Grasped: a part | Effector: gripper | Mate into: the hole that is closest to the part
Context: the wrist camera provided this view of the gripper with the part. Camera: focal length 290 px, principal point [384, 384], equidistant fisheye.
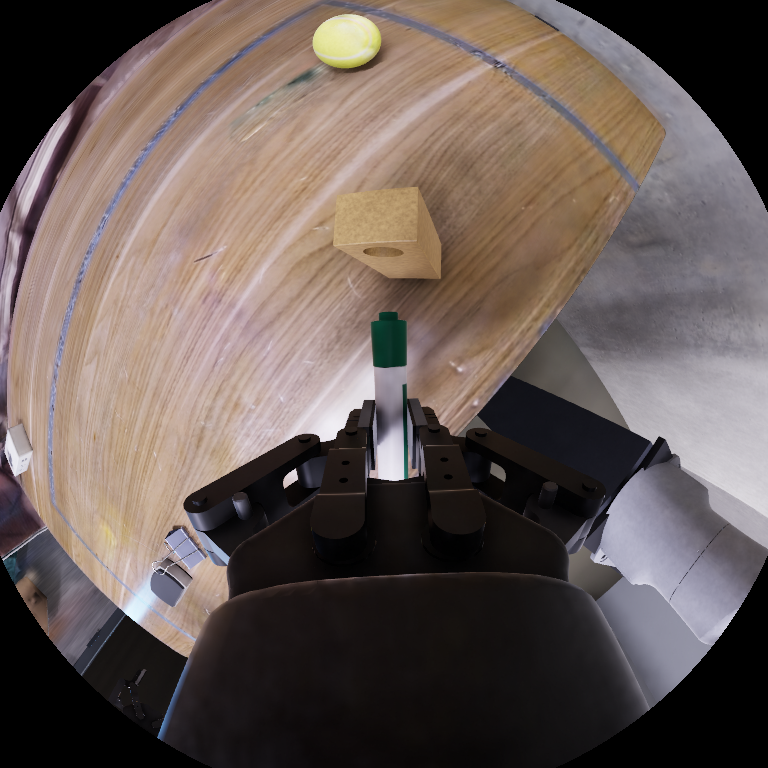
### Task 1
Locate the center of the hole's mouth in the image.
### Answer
[383, 252]
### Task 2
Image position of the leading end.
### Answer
[388, 312]
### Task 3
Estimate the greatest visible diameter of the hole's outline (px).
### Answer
41 px
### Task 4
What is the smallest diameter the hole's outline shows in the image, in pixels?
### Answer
10 px
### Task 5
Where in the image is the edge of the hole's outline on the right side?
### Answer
[403, 253]
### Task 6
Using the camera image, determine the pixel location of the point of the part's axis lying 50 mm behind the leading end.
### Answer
[391, 409]
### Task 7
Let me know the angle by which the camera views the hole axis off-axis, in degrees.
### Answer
75 degrees
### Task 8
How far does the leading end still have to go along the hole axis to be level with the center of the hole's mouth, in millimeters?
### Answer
31 mm
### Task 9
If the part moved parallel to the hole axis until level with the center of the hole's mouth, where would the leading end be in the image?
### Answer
[390, 252]
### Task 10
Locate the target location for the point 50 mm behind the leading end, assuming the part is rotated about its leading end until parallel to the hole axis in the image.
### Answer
[384, 408]
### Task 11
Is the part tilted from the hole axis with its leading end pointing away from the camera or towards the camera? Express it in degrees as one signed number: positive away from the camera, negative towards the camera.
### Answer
4
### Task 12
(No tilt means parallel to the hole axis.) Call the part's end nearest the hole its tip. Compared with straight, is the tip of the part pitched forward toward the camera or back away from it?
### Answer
The tip is pitched back away from the camera.
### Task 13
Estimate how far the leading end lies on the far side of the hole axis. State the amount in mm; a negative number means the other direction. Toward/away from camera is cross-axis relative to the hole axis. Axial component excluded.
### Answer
0
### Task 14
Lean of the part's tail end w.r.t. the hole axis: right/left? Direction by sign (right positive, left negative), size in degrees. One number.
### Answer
4
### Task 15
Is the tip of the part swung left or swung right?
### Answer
It's swung left.
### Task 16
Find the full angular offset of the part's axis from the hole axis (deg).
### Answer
6 degrees
